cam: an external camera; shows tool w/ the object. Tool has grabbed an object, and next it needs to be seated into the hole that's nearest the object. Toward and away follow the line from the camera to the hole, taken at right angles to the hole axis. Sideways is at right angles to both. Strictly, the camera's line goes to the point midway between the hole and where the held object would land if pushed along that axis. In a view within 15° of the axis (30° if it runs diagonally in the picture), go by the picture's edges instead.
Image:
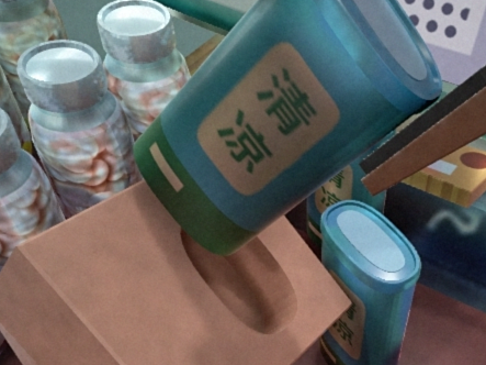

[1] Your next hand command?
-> Swing the object's back end 5° closer to the camera, pivoting on its leading end. Shift the object 2.44 cm down in the image. Then slide it straight in.
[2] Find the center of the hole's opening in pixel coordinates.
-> (241, 269)
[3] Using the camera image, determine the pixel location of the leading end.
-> (192, 194)
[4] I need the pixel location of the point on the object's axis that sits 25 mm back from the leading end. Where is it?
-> (241, 147)
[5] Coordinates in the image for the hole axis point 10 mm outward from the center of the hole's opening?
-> (258, 256)
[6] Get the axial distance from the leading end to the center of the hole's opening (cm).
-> 0.75
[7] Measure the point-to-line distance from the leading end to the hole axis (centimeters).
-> 2.44
